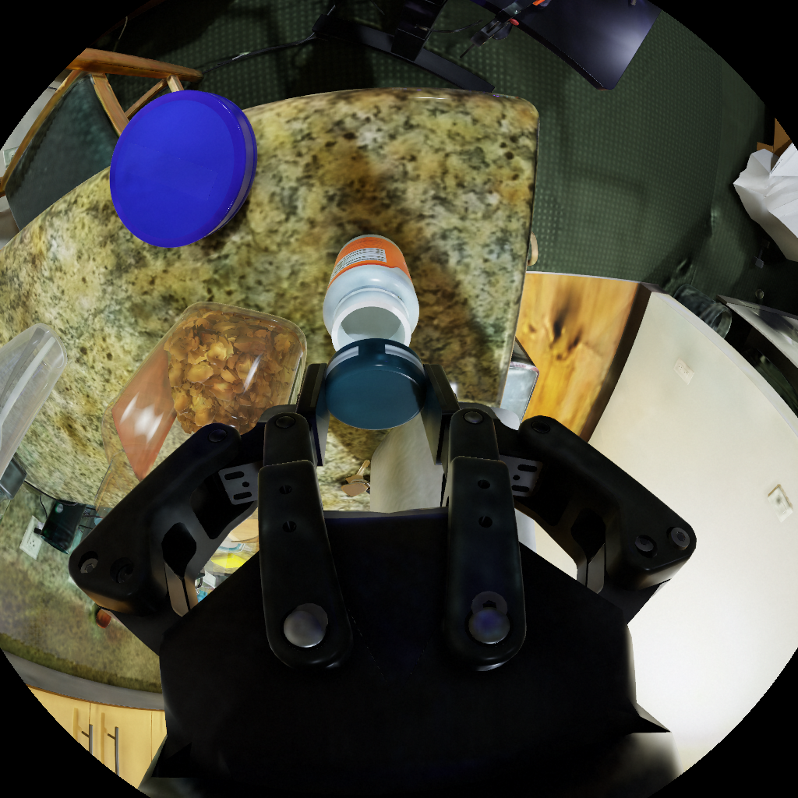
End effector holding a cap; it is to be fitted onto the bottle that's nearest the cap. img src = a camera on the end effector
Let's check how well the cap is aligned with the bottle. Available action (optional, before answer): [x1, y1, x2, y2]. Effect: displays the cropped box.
[300, 260, 470, 430]
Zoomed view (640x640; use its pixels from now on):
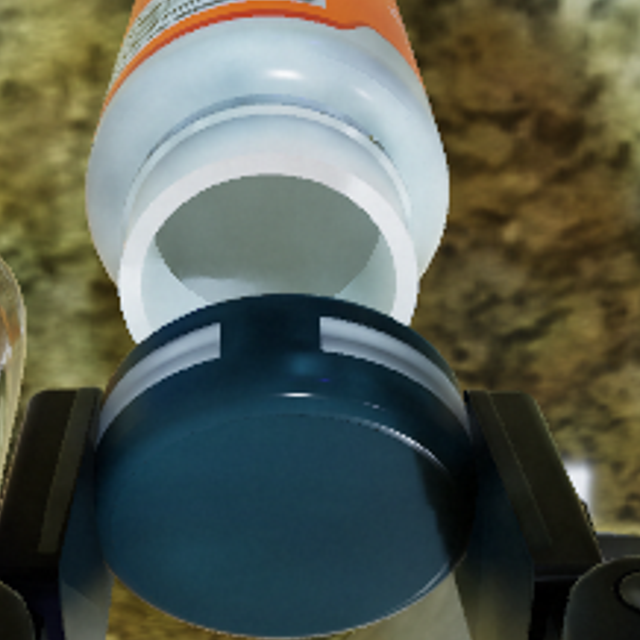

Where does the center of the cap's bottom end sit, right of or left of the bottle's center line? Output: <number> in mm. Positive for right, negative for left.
+1.1

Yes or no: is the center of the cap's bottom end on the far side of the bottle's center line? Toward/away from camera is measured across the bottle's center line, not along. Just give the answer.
Yes

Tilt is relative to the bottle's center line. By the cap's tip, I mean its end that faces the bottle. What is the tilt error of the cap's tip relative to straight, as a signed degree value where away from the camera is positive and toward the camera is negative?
-9°

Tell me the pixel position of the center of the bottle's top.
(268, 289)

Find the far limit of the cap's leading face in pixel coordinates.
(285, 545)

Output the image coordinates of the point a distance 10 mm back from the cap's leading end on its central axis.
(284, 505)

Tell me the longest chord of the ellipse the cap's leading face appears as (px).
367 px

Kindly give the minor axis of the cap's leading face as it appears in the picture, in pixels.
255 px

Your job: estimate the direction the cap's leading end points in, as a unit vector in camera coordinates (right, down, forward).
[-0.07, -0.78, 0.63]

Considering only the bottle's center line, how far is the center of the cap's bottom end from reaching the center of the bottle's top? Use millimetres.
25.5 mm

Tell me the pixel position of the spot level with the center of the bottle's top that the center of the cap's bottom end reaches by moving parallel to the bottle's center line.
(278, 305)
